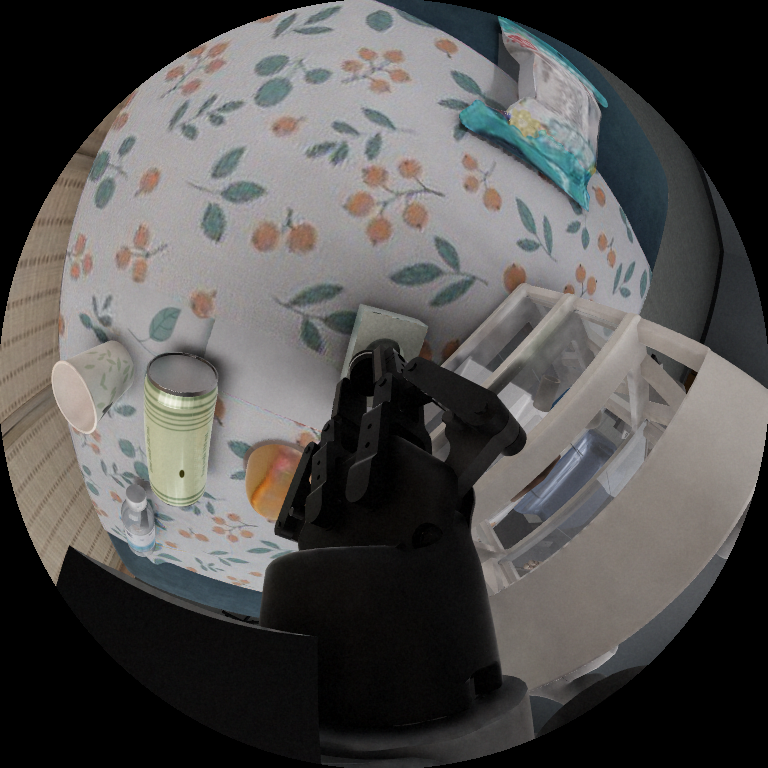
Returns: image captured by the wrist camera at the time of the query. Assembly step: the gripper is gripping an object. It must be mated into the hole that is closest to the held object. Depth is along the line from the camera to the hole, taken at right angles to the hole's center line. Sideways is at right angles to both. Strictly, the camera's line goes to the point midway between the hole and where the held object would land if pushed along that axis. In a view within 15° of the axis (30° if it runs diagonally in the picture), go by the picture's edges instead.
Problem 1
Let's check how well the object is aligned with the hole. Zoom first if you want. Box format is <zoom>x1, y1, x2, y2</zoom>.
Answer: <zoom>280, 260, 440, 420</zoom>
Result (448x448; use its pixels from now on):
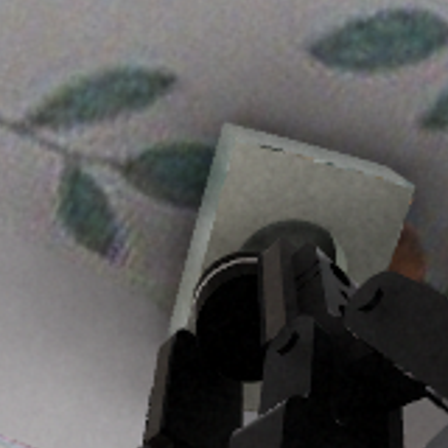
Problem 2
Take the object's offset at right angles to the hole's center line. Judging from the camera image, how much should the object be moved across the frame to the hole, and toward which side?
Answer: 13.6 mm toward the right
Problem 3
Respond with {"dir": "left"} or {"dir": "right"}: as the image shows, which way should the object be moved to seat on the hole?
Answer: {"dir": "right"}
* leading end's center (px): [243, 299]
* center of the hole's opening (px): [290, 276]
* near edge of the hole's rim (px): [267, 224]
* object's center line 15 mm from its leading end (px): [252, 321]
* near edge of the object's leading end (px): [223, 254]
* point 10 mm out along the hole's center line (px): [297, 289]
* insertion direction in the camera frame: [-0.19, -0.43, 0.88]
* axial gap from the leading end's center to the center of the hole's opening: 10.4 mm
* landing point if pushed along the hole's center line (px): [238, 284]
